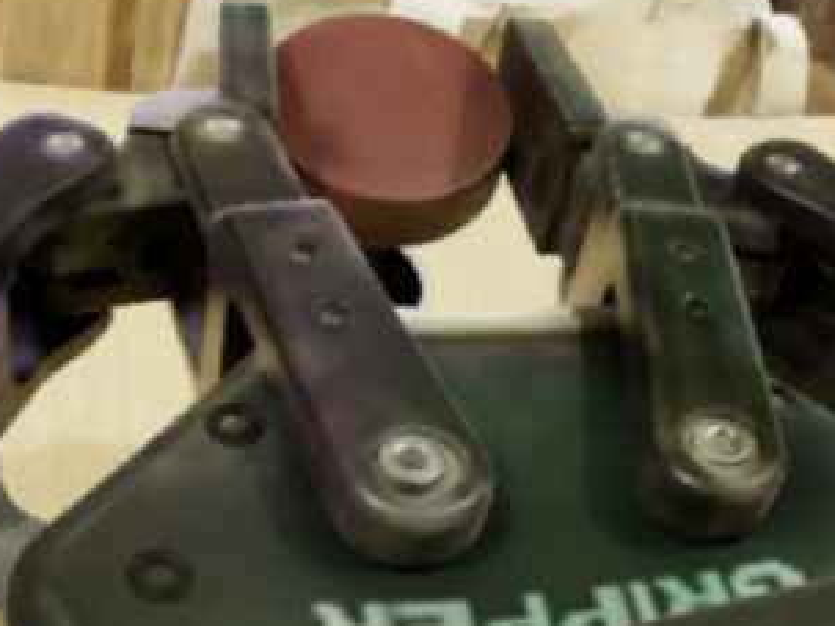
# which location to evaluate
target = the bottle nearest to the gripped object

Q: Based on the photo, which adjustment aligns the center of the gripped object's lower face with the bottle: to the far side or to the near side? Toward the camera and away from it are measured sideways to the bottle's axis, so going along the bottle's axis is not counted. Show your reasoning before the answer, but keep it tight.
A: Bottom at (375, 143), bottle at (341, 275)
Gap along the axis ≈ 36.2 mm
Pushed straight on, it lands at (332, 301)
Its miss has a component of 28.3 px to the near side
Scale that way ≈ 3.63 px/mm
Offset = 28.3 / 3.63 = 7.8 mm
Final answer: far side
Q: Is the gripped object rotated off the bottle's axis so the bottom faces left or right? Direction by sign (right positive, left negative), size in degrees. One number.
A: 0
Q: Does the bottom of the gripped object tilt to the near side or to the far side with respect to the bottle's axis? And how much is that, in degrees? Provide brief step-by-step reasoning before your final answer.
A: If it were straight, the gripped object would be seen about 56° from end-on
It's seen about 42° from end-on
Its top leans 56 - 42 = 14° to the near side, so its bottom points to the far side
Final answer: far side, 14°
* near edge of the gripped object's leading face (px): (348, 243)
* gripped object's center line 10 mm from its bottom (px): (386, 101)
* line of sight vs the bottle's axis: 48°
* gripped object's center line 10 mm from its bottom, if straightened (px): (389, 92)
